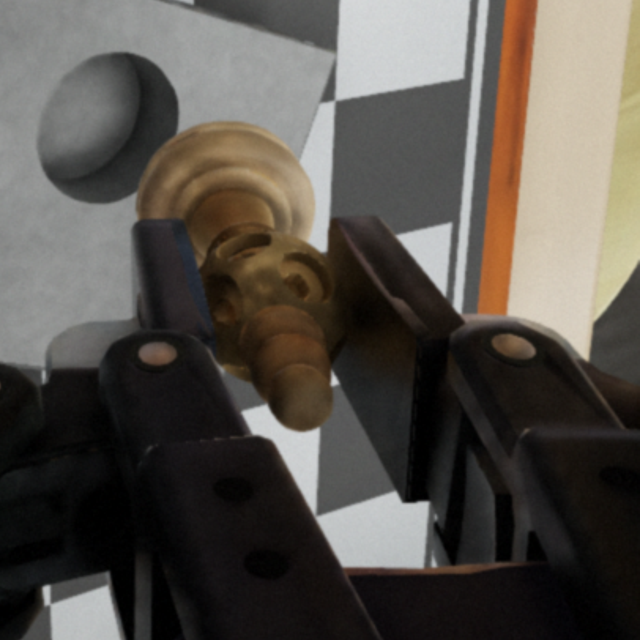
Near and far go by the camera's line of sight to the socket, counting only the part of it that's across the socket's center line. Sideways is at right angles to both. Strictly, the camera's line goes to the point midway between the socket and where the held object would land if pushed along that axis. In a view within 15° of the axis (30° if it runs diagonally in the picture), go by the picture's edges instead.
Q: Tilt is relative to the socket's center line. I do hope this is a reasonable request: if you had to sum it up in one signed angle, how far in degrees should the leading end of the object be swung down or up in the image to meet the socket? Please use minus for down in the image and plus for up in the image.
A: -14°

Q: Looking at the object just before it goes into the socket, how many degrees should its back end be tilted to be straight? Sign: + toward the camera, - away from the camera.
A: -20°
